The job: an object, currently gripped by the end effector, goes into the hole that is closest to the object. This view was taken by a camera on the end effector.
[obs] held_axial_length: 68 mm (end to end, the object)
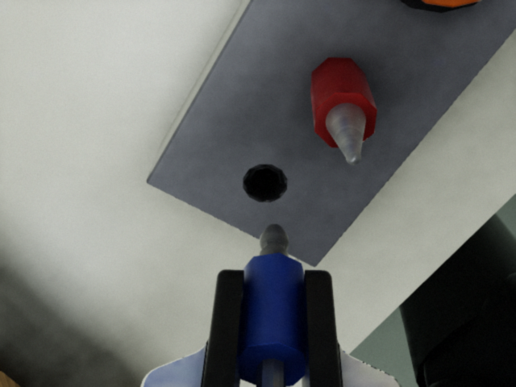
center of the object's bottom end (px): (274, 229)
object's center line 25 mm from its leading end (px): (273, 296)
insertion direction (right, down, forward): [0.03, -0.53, 0.85]
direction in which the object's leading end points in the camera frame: [0.04, -0.61, 0.79]
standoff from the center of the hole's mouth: 35 mm
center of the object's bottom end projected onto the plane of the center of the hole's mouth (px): (275, 169)

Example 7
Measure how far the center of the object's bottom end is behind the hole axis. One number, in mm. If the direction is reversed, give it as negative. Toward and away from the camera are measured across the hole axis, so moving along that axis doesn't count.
-6

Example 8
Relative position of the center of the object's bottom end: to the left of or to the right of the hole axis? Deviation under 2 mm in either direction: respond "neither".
right

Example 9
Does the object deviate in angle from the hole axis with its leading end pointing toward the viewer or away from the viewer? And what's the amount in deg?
toward, 6 deg

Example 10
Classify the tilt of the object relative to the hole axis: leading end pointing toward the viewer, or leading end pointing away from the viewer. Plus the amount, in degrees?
toward, 6 deg
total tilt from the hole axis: 6 deg
